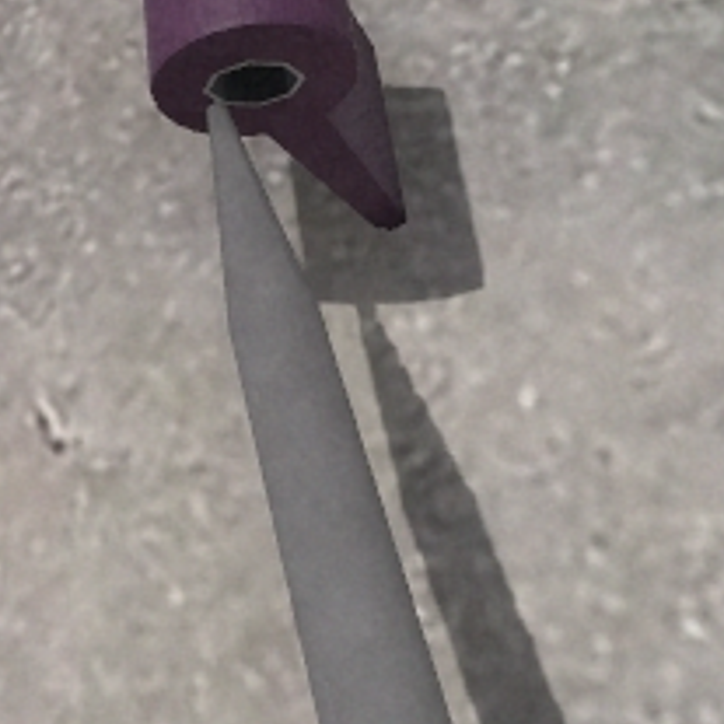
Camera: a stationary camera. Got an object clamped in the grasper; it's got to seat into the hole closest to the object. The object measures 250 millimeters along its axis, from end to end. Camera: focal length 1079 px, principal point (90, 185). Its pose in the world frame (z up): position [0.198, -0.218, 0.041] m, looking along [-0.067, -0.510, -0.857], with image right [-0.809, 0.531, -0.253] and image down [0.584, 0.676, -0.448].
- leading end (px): (216, 108)
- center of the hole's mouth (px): (253, 84)
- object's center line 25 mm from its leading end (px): (272, 317)
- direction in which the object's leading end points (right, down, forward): [-0.12, -0.77, 0.63]
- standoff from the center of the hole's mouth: 1 mm
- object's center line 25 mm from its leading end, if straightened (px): (241, 344)
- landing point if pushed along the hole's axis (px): (215, 97)
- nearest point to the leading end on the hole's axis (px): (255, 96)
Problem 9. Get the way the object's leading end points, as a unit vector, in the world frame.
[-0.39, -0.90, -0.17]
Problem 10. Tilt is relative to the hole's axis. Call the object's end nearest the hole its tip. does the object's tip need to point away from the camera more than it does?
no
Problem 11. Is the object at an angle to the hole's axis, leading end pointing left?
yes
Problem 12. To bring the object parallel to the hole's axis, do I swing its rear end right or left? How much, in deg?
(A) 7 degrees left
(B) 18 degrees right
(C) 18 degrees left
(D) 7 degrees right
A
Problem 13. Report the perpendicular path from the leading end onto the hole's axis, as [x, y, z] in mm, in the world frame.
[-3.5, 2.1, 1.1]
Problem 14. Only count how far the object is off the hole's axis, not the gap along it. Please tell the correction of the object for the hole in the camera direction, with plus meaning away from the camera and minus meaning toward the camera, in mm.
-1 mm
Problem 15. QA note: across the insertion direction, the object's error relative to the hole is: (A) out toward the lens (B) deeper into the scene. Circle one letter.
B
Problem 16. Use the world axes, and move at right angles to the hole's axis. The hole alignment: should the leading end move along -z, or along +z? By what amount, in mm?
1 mm +z
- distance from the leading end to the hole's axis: 4 mm
